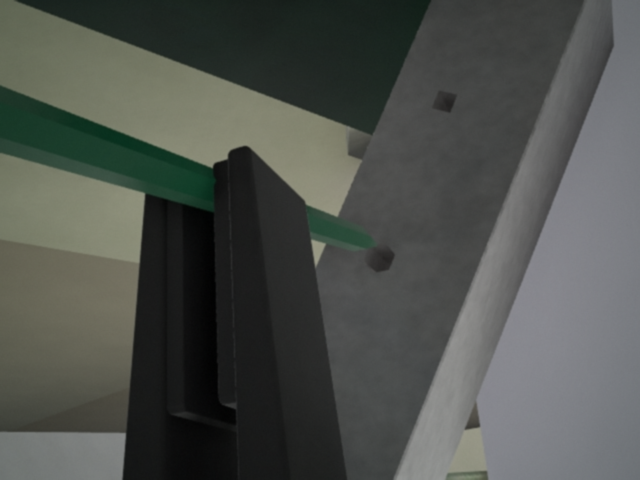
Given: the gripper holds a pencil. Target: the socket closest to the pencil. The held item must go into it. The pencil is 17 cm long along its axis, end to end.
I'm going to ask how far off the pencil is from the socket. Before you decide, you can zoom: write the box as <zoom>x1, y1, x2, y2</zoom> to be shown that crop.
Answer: <zoom>330, 190, 440, 300</zoom>
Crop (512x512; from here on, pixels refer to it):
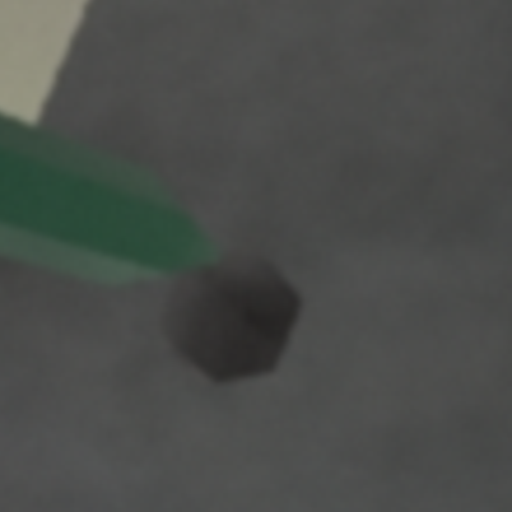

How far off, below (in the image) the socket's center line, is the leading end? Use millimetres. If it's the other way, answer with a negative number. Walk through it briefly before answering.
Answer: Leading end at [213, 255], socket at [227, 315]
Gap along the axis ≈ 2.1 mm
Pushed straight in, it lands at [223, 265]
Its miss has a component of 51.0 px toward the top of the picture
Scale that way ≈ 14.95 px/mm
Offset = 51.0 / 14.95 = 3.4 mm
So: -3.4

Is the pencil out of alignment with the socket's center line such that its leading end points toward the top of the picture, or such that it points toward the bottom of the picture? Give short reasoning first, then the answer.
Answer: Leading end at [213, 255]
30 mm back along its center line: [59, 204]
If it were straight, that would be at [52, 101]
The difference has a component of 100.4 px toward the bottom of the picture
At about 16.89 px/mm, that's 100.4 / 16.89 = 5.9 mm
Its back end leans asin(5.9 / 30) = 11° that way, so its leading end points toward the top of the picture
So: Up

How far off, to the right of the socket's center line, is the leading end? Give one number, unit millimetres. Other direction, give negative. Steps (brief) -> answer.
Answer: Leading end at [213, 255], socket at [227, 315]
Gap along the axis ≈ 2.1 mm
Pushed straight in, it lands at [223, 265]
Its miss has a component of 2.7 px left
Scale that way ≈ 15.1 px/mm
Offset = 2.7 / 15.1 = 0.2 mm
So: -0.2

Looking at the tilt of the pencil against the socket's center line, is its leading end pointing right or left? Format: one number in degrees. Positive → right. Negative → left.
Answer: 0
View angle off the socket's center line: 24°
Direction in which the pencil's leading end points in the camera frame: [0.35, 0.10, 0.93]
